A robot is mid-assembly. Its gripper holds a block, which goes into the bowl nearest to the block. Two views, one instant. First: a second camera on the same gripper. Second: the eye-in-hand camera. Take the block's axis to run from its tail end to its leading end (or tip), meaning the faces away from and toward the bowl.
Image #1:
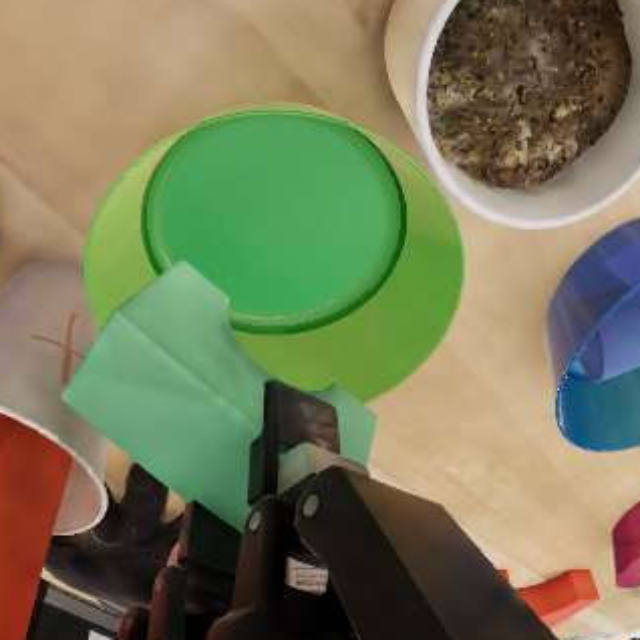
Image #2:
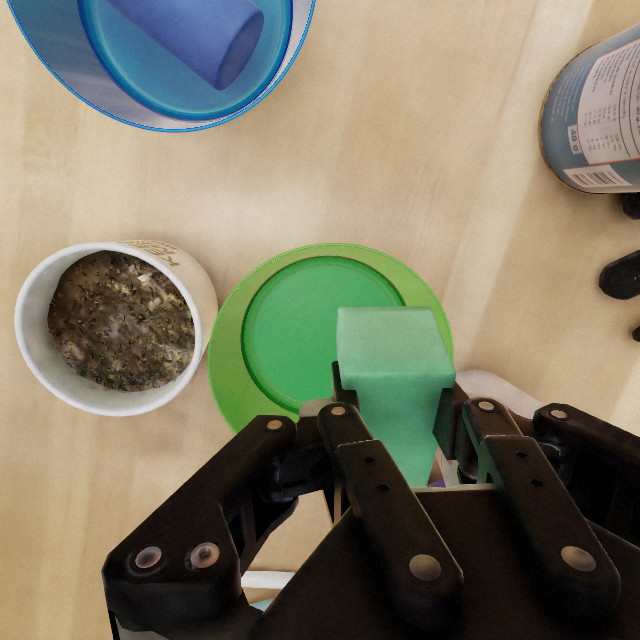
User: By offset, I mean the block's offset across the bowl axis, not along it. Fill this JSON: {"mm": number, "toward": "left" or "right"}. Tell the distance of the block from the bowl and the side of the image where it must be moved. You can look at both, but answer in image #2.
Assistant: {"mm": 18.9, "toward": "left"}
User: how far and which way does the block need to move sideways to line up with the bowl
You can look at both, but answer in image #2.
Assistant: 18.9 mm left
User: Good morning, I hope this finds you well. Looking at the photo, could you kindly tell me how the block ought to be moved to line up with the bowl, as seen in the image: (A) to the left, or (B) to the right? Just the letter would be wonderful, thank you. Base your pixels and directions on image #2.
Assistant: A
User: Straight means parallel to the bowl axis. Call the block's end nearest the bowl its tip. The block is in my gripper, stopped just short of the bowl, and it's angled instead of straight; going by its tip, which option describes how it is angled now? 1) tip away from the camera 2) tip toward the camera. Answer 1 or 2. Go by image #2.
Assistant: 2
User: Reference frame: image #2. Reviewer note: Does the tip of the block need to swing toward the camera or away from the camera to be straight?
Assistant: The tip needs to swing 20° away from the camera.
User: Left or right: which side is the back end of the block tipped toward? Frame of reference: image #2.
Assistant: Left
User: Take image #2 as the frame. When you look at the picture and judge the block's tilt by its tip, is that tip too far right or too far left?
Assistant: The tip is too far right.
